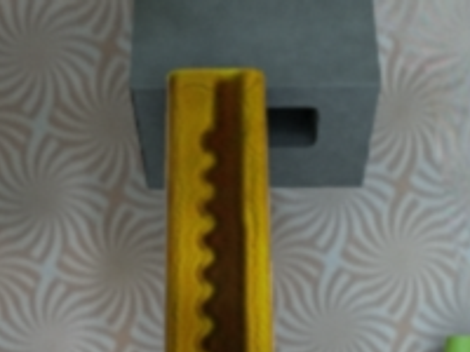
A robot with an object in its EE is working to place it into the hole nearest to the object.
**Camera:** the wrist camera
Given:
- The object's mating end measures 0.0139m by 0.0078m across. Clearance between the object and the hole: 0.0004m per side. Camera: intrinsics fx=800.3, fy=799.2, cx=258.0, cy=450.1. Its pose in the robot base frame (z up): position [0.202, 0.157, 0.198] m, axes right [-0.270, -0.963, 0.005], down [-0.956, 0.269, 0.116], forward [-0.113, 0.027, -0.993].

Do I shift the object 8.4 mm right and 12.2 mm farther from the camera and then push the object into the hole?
No. Tilt the object's rear end 5° closer to the camera, pivoting on its leading end. Then make that move, and push it straight in.
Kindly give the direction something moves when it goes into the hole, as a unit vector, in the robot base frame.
[0.84, -0.22, -0.49]
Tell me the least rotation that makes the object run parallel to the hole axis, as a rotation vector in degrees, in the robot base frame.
[1, 5, 0]
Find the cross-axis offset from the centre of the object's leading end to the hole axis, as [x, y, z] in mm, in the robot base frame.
[-7.9, -6.5, -10.6]
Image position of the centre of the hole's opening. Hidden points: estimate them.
(272, 128)
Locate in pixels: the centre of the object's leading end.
(216, 84)
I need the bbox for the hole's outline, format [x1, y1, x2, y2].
[226, 106, 319, 148]
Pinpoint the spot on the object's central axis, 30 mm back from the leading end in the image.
(218, 266)
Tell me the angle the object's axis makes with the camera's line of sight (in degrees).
47°
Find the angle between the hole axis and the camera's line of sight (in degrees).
45°
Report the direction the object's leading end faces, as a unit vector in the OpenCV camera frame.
[-0.02, -0.95, 0.31]
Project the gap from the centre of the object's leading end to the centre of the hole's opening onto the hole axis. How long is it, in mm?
3.7 mm
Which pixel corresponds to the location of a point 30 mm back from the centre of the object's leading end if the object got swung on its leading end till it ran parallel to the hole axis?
(216, 255)
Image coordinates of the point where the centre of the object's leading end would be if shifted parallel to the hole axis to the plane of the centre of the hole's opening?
(216, 65)
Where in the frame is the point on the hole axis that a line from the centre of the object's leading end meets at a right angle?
(273, 145)
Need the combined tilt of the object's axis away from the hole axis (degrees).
5°
